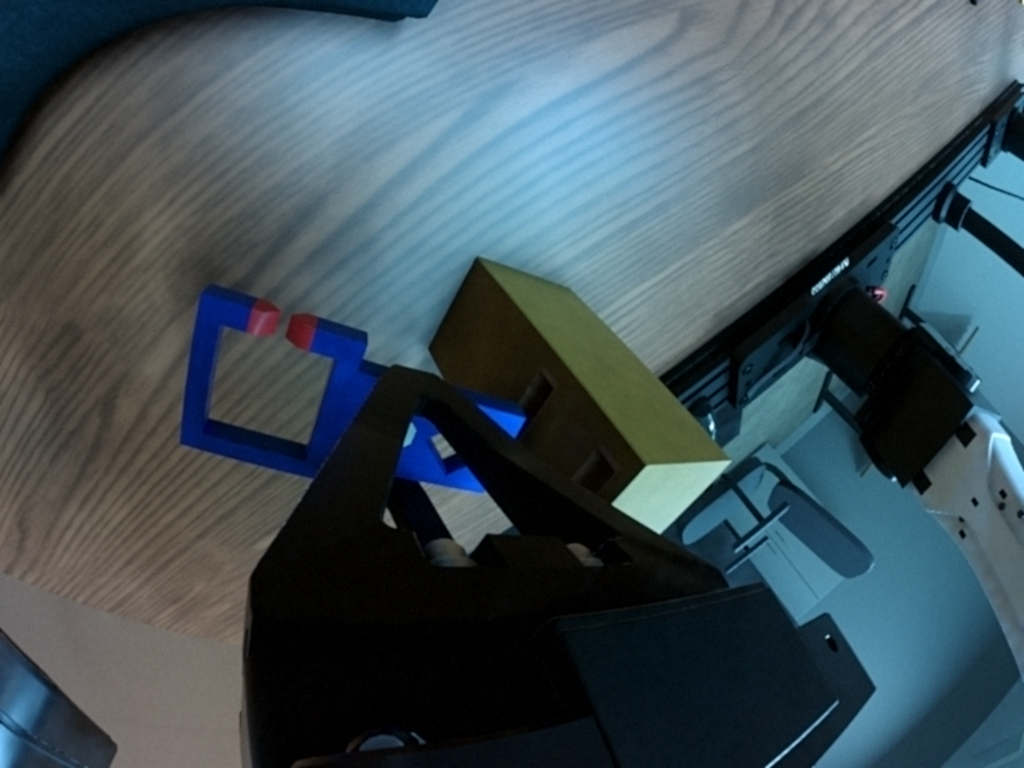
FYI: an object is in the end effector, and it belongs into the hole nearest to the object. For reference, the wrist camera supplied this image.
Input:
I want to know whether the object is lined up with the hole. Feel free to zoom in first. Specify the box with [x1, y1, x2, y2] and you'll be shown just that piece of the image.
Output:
[160, 200, 640, 680]
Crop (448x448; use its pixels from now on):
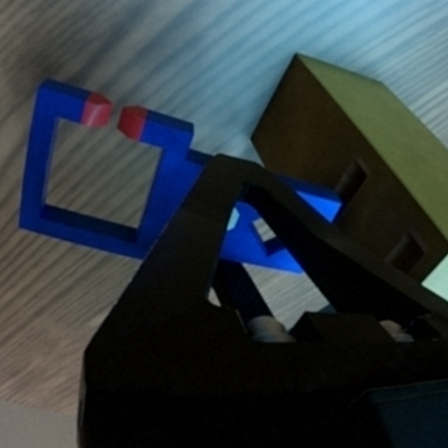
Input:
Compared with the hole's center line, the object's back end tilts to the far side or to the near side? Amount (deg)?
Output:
11.5° to the far side
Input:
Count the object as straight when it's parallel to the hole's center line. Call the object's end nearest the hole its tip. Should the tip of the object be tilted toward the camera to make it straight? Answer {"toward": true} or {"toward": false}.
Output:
{"toward": false}
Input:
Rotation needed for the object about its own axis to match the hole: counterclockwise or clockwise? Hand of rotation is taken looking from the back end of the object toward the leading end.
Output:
clockwise
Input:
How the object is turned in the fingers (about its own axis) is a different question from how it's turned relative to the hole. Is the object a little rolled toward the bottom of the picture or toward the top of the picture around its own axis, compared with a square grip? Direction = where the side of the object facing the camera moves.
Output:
up
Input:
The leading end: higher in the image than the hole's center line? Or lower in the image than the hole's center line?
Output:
lower
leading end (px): (318, 233)
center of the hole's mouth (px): (337, 202)
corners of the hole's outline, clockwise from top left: (355, 158), (368, 176), (321, 243), (310, 225)
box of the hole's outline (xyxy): [310, 158, 368, 243]
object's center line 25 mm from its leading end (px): (241, 215)
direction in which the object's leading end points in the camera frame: [0.85, 0.26, 0.45]
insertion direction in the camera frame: [0.76, 0.11, 0.64]
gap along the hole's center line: 7.1 mm
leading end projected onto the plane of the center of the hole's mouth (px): (335, 234)
